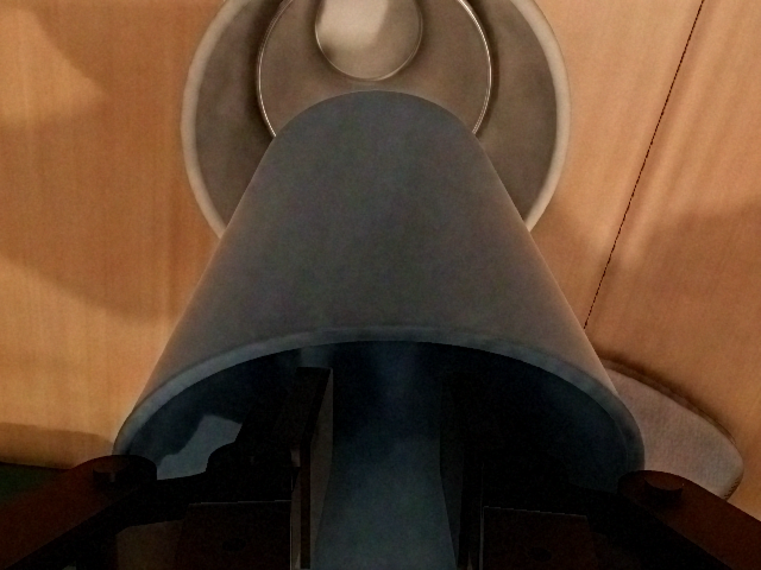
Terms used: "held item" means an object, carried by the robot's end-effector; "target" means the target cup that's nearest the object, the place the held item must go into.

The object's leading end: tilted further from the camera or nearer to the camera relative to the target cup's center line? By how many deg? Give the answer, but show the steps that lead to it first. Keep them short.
If it were straight, the object would be seen about 25° from end-on
It's seen about 39° from end-on
Its back end leans 39 - 25 = 14° further from the camera, so its leading end points nearer to the camera
=> Nearer, 14°
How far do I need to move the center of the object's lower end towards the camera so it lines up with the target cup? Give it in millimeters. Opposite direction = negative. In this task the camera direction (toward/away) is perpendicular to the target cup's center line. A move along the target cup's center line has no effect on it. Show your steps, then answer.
Leading end at (374, 182), target cup at (377, 147)
Gap along the axis ≈ 9.0 mm
Pushed straight in, it lands at (373, 166)
Its miss has a component of 19.3 px further from the camera
Scale that way ≈ 3.94 px/mm
Offset = 19.3 / 3.94 = 4.9 mm
=> 4.9
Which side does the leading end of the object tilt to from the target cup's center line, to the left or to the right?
Right
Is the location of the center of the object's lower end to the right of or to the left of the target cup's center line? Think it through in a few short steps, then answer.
Leading end at (374, 182), target cup at (377, 147)
Gap along the axis ≈ 9.0 mm
Pushed straight in, it lands at (373, 166)
Its miss has a component of 4.8 px to the left
Scale that way ≈ 4.23 px/mm
Offset = 4.8 / 4.23 = 1.1 mm
=> Left
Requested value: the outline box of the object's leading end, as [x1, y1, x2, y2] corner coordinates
[264, 86, 485, 261]
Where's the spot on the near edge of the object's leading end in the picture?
(367, 85)
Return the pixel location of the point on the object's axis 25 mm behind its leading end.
(375, 259)
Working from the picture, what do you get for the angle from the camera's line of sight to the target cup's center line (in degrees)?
23°
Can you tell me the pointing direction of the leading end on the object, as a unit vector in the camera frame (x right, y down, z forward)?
[-0.01, -0.72, 0.69]
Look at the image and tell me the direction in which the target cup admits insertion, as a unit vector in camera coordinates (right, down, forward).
[-0.03, -0.54, 0.84]
